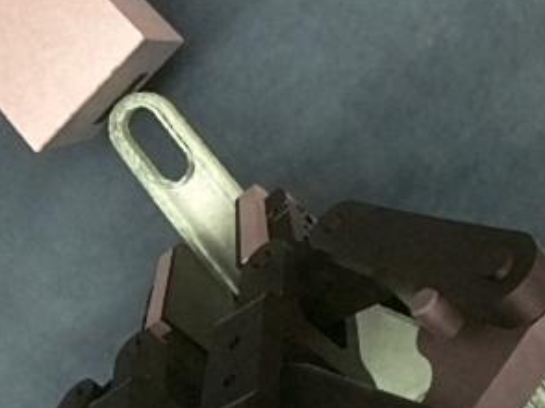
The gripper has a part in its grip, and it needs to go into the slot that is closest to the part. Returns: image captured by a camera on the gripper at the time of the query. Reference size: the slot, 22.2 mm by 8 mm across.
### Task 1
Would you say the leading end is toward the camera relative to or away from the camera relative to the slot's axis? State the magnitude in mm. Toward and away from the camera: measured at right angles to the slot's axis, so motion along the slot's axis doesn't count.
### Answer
Can't tell exactly from this view: probably between 9.0 mm toward and 2.0 mm away. I'd look again from closer, or from another side.
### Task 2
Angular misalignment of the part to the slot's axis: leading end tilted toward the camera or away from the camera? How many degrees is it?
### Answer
away, 1°
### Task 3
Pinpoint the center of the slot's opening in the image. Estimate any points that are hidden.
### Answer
(120,99)
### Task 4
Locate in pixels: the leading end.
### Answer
(123,99)
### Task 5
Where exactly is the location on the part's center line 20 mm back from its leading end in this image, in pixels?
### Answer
(164,153)
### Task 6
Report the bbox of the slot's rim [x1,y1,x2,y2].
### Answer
[91, 73, 149, 125]
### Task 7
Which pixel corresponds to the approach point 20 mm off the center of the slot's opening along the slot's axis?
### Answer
(166,147)
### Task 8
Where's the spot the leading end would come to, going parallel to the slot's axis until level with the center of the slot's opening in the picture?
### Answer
(120,96)
